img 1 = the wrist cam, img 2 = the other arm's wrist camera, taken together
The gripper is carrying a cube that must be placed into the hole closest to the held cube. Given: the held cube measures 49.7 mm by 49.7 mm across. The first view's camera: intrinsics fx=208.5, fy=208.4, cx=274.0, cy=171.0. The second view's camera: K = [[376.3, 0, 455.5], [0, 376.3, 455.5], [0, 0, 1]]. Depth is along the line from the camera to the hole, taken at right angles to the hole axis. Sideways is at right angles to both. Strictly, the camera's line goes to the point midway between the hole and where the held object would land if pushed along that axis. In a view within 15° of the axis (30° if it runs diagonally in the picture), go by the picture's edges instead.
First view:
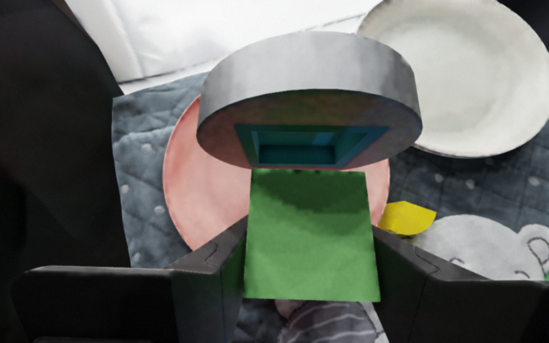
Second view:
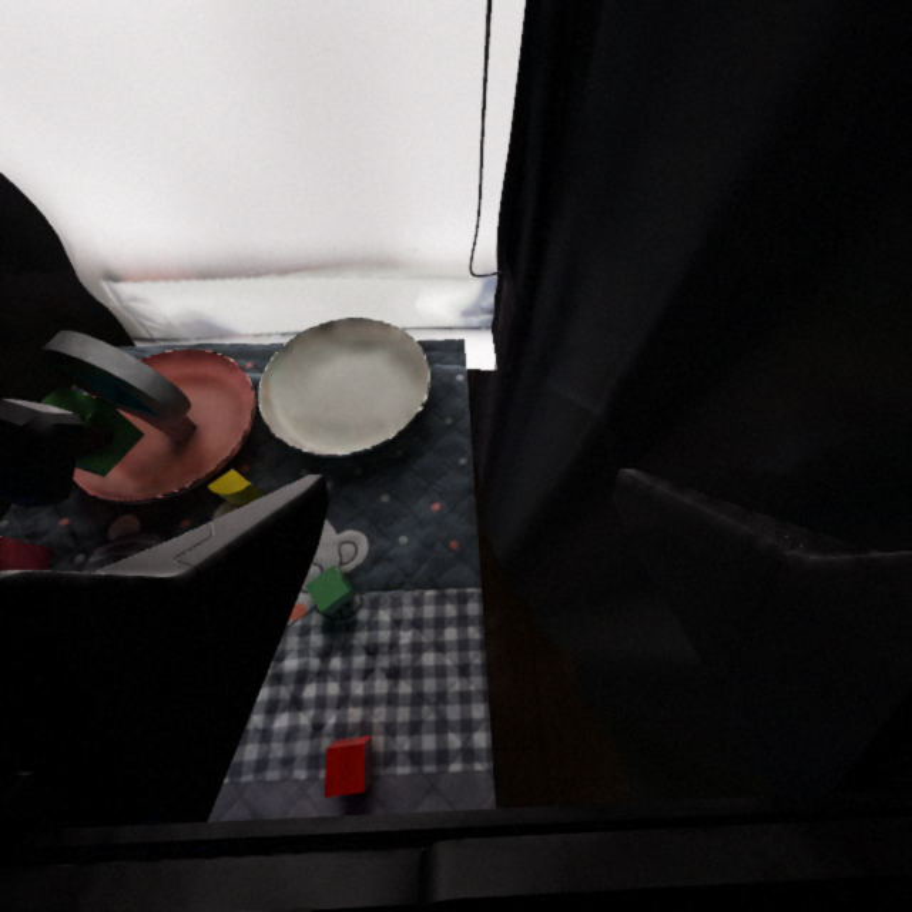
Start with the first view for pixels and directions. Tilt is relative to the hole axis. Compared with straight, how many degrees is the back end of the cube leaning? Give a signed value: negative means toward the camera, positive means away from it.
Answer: -6°
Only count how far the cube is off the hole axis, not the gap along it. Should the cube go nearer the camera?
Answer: Yes
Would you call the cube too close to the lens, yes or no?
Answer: No
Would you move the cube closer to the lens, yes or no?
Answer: Yes
